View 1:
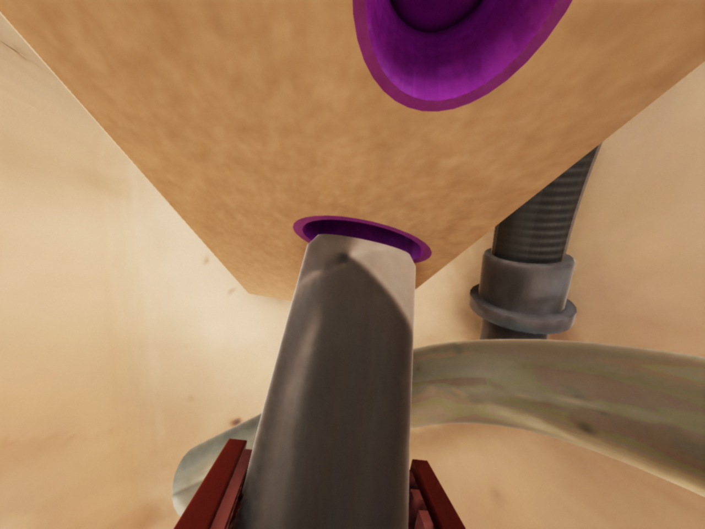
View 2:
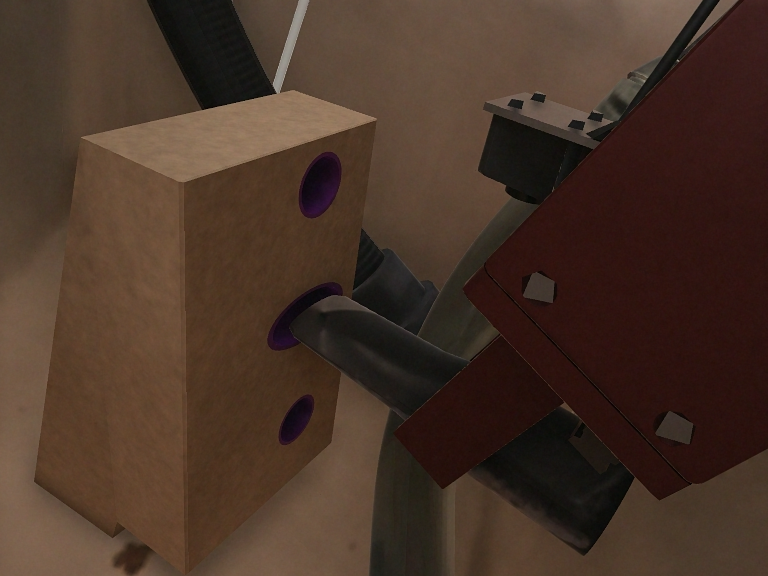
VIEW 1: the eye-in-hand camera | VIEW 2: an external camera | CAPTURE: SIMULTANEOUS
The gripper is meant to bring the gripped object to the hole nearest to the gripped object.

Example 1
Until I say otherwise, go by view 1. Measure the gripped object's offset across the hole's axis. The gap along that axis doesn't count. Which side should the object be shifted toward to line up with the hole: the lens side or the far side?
the far side

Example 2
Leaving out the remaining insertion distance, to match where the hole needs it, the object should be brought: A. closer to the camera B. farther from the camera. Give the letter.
B

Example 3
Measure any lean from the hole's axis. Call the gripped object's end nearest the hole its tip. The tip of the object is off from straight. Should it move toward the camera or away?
away

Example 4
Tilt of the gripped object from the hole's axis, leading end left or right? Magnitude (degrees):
1 degree right
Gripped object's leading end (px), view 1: (364,245)
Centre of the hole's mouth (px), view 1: (363,243)
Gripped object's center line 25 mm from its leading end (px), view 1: (350,336)
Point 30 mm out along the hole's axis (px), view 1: (349,347)
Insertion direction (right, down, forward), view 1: [0.14, -0.89, 0.44]
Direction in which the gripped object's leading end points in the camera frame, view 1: [0.15, -0.93, 0.32]
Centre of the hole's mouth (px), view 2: (307,315)
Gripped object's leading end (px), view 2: (314,311)
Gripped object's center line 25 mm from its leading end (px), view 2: (371,348)
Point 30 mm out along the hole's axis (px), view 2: (377,351)
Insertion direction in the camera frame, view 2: [-0.83, -0.38, 0.40]
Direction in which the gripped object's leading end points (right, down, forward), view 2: [-0.81, -0.49, 0.33]
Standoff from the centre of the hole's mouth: 2.7 mm
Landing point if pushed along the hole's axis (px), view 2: (308,308)
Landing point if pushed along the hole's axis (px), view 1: (365,237)
